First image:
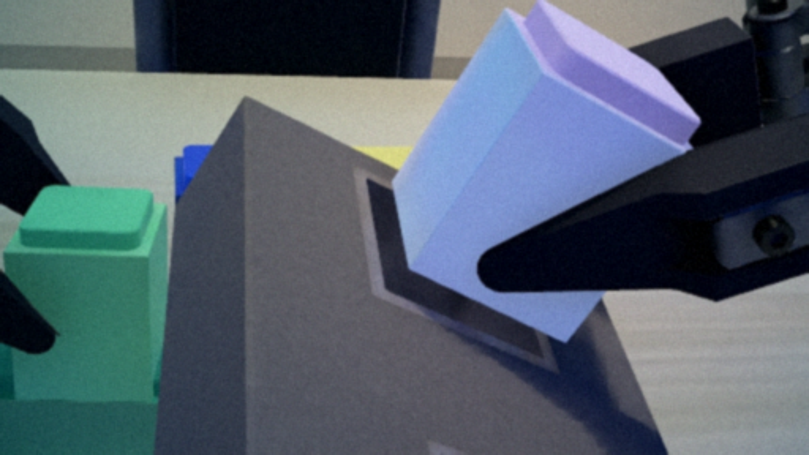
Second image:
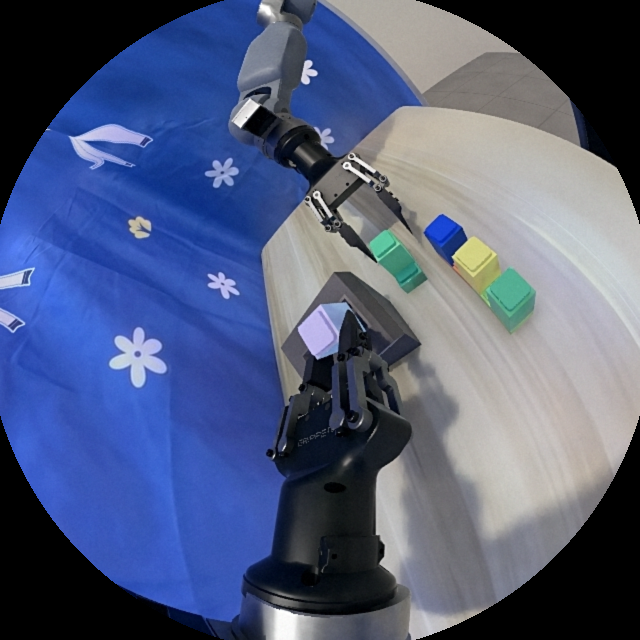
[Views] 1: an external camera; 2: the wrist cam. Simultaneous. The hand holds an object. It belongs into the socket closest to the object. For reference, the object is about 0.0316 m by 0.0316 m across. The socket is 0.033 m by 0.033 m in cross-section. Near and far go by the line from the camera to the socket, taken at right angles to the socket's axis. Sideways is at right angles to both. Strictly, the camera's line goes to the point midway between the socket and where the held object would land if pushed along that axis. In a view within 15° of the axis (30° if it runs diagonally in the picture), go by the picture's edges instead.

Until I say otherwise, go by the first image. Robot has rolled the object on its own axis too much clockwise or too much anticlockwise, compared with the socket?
clockwise
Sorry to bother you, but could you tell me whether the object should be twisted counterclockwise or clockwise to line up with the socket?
Counterclockwise
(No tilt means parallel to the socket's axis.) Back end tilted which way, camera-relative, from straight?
Away from the camera.
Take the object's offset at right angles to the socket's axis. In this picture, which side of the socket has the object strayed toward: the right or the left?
It has strayed toward the right.
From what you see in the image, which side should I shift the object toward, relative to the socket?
The left
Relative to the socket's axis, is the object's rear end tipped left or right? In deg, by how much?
Left, 3.6°
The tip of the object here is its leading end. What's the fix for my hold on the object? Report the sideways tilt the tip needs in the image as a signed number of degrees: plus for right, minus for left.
-3.6°
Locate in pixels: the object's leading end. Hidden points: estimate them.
[474, 259]
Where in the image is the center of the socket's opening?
[452, 265]
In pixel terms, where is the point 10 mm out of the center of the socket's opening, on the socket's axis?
[484, 225]
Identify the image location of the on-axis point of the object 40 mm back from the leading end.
[607, 73]
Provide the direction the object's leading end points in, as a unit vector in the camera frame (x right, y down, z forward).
[-0.52, 0.77, 0.37]
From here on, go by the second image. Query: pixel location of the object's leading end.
[344, 326]
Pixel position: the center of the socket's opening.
[345, 323]
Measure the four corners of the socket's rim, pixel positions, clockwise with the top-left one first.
[344, 298], [368, 325], [346, 347], [325, 321]
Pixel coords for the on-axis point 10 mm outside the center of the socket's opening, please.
[339, 325]
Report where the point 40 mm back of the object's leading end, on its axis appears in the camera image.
[317, 333]
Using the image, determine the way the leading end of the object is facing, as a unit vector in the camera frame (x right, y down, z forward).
[0.61, -0.10, 0.79]
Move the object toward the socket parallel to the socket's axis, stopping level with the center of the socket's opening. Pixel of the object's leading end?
[346, 325]
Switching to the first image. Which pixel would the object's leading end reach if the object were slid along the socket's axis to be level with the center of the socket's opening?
[463, 273]
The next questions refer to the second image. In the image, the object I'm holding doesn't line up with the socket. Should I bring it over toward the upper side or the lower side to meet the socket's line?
upper
